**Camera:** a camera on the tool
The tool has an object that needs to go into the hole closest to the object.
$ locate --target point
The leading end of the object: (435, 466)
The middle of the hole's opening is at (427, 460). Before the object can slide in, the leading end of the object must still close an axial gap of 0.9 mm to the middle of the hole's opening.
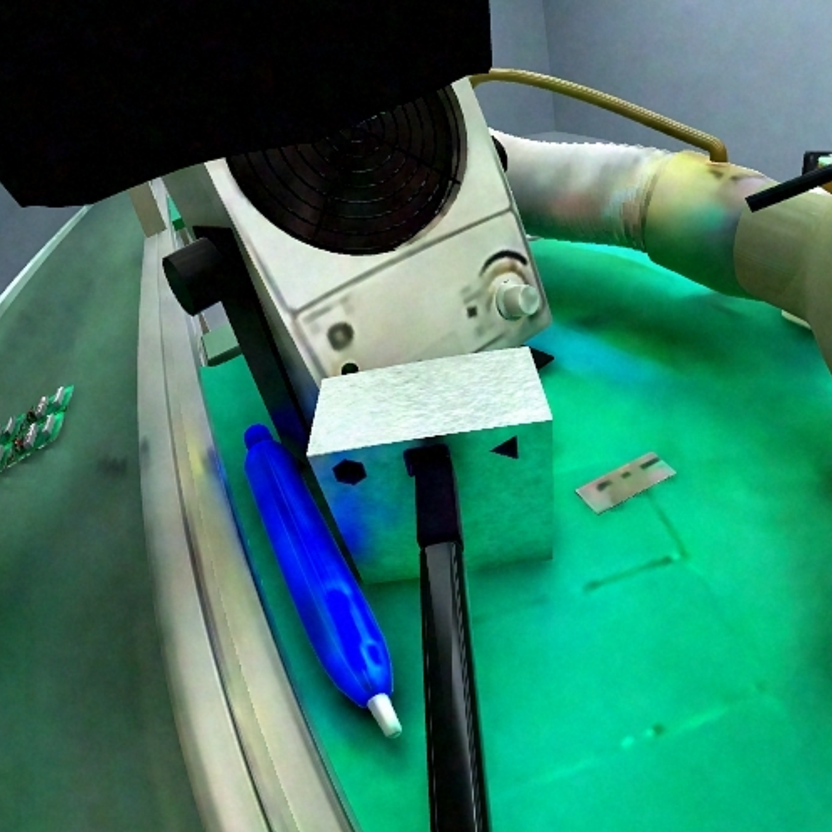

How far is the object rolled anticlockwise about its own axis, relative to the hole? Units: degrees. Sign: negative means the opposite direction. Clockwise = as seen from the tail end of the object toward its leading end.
5
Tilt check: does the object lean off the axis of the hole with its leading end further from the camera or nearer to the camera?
further
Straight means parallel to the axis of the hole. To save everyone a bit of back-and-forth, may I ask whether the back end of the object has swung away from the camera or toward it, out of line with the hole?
Toward
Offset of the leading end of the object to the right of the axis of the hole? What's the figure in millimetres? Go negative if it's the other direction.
2.4
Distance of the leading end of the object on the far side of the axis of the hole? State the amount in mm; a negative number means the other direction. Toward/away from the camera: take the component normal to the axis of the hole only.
2.2
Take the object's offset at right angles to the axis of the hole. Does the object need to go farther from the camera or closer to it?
Closer to the camera, by 2.2 mm.
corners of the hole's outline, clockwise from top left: (404, 450), (445, 444), (450, 469), (410, 475)
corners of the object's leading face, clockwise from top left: (414, 459), (448, 451), (455, 473), (422, 480)
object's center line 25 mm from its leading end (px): (438, 517)
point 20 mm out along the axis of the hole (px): (429, 502)
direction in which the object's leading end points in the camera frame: [-0.06, -0.73, 0.68]
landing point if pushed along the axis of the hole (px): (435, 464)
